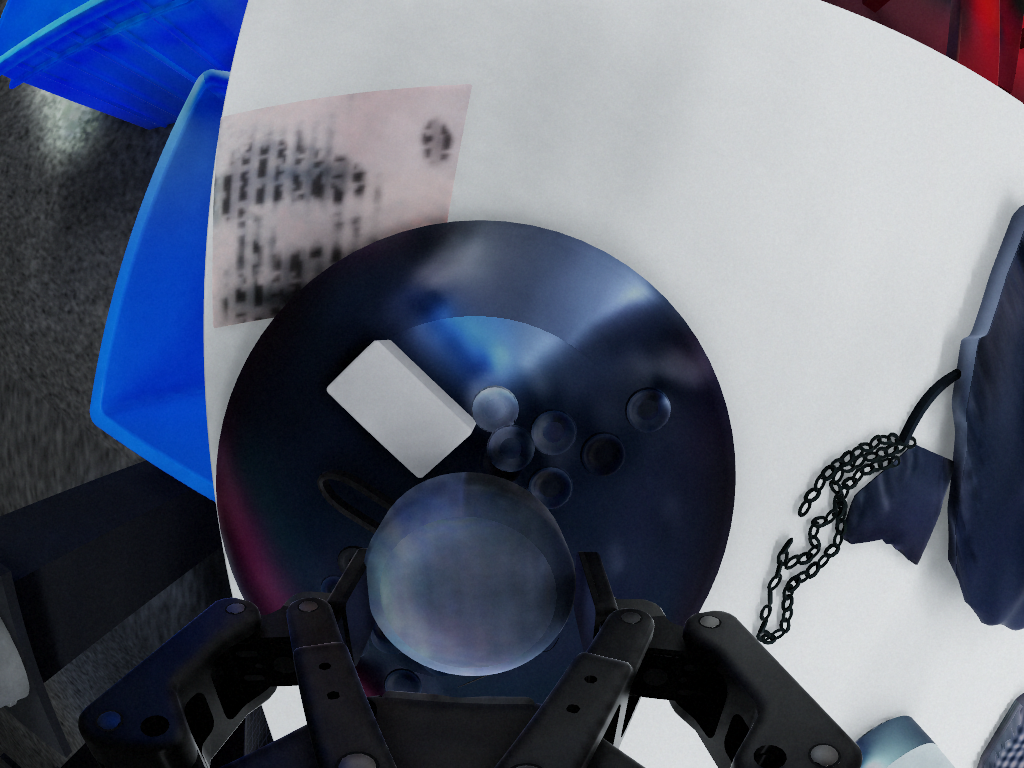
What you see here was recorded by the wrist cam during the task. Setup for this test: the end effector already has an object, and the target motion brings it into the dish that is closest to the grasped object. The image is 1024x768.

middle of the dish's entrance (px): (463, 535)
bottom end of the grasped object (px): (469, 564)
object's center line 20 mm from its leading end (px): (465, 592)
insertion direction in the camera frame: [0.01, -0.10, 1.00]
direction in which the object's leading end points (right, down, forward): [-0.02, -0.07, 1.00]
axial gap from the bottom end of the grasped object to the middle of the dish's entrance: 39.8 mm
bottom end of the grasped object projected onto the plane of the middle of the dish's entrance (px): (478, 521)

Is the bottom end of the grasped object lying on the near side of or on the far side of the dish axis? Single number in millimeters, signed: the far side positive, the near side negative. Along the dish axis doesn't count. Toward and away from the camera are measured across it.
-7.7

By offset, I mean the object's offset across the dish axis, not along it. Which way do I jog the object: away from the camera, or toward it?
away

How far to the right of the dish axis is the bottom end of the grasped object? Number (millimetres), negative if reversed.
4.8

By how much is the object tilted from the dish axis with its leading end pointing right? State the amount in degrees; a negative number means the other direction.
-1

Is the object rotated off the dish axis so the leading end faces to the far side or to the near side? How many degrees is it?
far side, 2°

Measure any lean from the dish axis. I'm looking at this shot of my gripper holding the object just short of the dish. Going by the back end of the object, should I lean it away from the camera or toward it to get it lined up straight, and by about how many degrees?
Away from the camera, 2°
